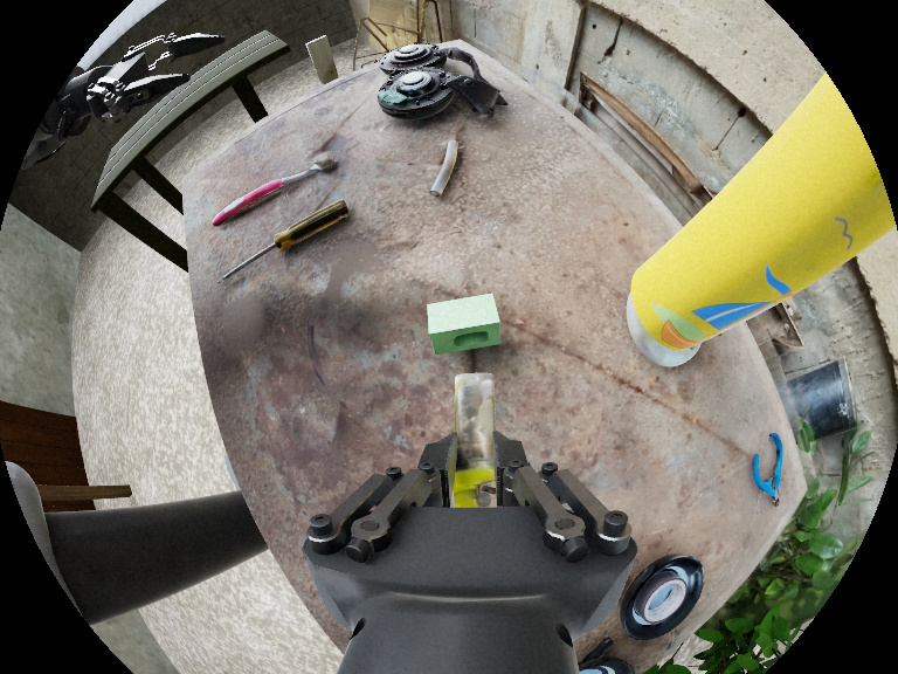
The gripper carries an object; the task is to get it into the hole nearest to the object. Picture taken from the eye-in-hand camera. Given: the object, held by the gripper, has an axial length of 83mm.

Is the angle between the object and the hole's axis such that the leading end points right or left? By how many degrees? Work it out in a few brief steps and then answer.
Leading end at [473, 376]
50 mm back along its center line: [476, 452]
If it were straight, that would be at [484, 450]
The difference has a component of 9.3 px left
At about 1.78 px/mm, that's 9.3 / 1.78 = 5.2 mm
Its tail end leans asin(5.2 / 50) = 6° that way, so its leading end points right
Answer: Right, 6°
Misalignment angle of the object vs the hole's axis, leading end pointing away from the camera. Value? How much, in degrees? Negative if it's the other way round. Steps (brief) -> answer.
Leading end at [473, 376]
50 mm back along its center line: [476, 452]
If it were straight, that would be at [484, 450]
The difference has a component of 1.7 px farther from the camera
At about 0.57 px/mm, that's 1.7 / 0.57 = 3.0 mm
Its tail end leans asin(3.0 / 50) = 3° that way, so its leading end points closer to the camera
Answer: -3
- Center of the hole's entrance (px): [471, 339]
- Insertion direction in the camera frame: [-0.08, -0.76, 0.65]
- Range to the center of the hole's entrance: 22.1 cm
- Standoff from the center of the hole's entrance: 30.5 mm
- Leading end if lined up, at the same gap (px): [477, 375]
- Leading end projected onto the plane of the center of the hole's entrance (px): [468, 339]
